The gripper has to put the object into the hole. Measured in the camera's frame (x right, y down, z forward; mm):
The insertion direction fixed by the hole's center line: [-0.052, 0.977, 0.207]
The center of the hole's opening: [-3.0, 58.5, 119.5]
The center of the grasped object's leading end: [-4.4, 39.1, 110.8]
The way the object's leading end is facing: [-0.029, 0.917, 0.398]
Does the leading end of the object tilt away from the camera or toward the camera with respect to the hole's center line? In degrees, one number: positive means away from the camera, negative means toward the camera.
11
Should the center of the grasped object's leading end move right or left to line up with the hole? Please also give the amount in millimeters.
Right, 2.5 mm
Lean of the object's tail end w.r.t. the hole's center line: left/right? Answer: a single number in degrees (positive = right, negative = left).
-1
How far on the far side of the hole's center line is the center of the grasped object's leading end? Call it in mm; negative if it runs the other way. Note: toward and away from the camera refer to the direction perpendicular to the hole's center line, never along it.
-4.5
